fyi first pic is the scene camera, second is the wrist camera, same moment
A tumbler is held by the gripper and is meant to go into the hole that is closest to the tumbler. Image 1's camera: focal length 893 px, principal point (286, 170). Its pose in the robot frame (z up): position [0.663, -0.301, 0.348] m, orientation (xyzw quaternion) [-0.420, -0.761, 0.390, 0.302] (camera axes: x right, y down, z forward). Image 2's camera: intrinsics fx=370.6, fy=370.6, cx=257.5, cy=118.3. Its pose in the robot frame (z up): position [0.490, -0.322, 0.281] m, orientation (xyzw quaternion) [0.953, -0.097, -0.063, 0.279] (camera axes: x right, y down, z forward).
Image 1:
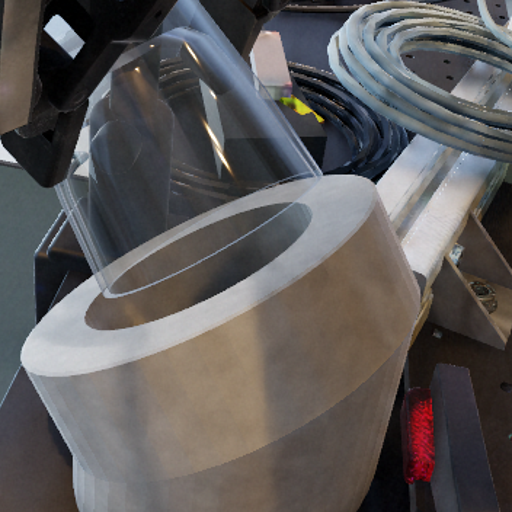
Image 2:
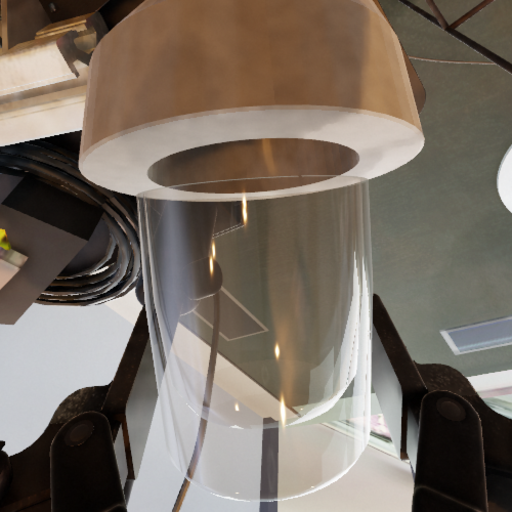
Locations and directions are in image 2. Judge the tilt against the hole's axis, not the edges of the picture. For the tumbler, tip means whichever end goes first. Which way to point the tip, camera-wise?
Away from the camera.
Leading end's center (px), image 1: (213, 231)
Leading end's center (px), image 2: (253, 190)
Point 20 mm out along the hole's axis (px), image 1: (171, 206)
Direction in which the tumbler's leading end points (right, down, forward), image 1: [0.48, 0.87, 0.12]
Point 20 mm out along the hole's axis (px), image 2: (258, 225)
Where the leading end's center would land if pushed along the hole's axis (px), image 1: (226, 257)
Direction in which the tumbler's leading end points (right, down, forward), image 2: [-0.07, -0.96, 0.26]
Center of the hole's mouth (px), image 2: (254, 172)
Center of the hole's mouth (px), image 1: (198, 261)
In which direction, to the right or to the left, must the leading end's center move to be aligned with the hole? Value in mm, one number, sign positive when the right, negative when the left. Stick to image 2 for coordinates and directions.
0.9
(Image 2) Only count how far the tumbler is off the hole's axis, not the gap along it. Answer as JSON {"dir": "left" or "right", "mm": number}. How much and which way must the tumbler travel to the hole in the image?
{"dir": "right", "mm": 0.9}
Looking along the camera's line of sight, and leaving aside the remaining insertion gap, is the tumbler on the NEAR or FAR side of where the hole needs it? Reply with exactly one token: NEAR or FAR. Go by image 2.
NEAR
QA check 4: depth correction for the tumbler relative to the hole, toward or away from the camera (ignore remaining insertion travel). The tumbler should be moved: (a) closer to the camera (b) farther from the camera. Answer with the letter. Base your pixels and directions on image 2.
b
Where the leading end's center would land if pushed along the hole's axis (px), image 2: (251, 163)
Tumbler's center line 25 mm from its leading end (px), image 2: (258, 267)
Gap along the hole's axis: 9.5 mm
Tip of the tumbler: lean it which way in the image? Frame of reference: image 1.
Left
